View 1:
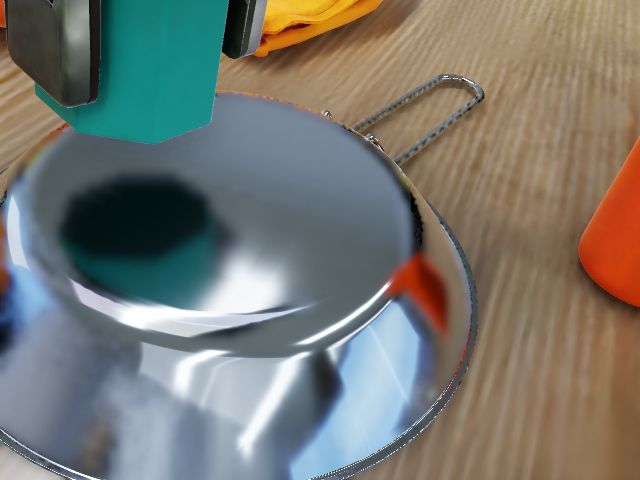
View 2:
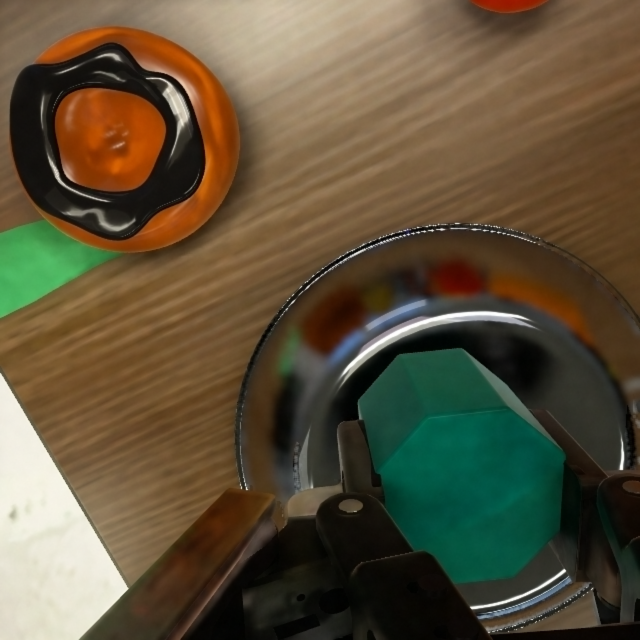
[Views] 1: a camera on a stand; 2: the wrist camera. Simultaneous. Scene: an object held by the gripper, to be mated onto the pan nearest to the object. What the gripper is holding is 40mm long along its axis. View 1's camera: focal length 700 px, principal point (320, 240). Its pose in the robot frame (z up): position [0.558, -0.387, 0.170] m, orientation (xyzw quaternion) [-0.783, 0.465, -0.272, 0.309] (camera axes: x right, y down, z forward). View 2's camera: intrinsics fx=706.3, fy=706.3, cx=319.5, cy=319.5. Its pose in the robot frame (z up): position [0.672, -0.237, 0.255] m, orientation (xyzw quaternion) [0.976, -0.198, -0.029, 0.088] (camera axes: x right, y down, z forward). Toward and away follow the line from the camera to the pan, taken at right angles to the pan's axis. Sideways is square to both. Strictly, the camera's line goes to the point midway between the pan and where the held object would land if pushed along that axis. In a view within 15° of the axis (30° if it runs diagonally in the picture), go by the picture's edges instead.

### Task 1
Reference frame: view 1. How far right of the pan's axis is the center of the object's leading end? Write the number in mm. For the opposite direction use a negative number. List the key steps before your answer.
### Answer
Leading end at (130, 92), pan at (223, 188)
Gap along the axis ≈ 17.5 mm
Pushed straight on, it lands at (133, 155)
Its miss has a component of 90.7 px left
Scale that way ≈ 4.27 px/mm
Offset = 90.7 / 4.27 = 21.2 mm
Answer: -21.2
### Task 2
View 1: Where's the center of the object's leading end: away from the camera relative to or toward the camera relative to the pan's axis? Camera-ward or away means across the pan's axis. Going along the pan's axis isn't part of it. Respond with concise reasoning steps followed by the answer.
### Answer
View 1: leading end at (130, 92), pan at (223, 188)
View 2: leading end at (433, 421), pan at (462, 475)
Let g be the gap along the axis, d the offset away from view 1's camera, and s the offset to the right in view 1
s ≈ -21.2 mm
In view 1 it looks 20.1 mm out along the axis: 0.79 g + 0.62 d + 0.05 s = 20.1
In view 2 it looks -1.0 mm across the axis (right is positive): 0.85 d + 0.53 s = -1.0
Solving: g = 17.3 mm, d = 12.0 mm
Answer: away
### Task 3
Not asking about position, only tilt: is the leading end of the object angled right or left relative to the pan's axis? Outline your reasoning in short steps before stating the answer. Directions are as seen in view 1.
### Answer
Leading end at (130, 92)
20 mm back along its center line: (134, 9)
If it were straight, that would be at (126, 7)
The difference has a component of 8.4 px right
At about 5.01 px/mm, that's 8.4 / 5.01 = 1.7 mm
Its tail end leans asin(1.7 / 20) = 5° that way, so its leading end points left
Answer: left
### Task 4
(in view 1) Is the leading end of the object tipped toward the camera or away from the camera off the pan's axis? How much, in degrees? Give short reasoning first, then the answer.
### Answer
If it were straight, the object would be seen about 59° from end-on
It's seen about 57° from end-on
Its tail end leans 59 - 57 = 2° toward the camera, so its leading end points away from the camera
Answer: away, 2 deg
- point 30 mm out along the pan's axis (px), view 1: (230, 74)
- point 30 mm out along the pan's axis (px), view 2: (484, 525)
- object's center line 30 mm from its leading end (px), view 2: (461, 476)
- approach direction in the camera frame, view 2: [0.02, -0.18, 0.98]
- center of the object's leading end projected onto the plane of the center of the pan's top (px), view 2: (425, 400)
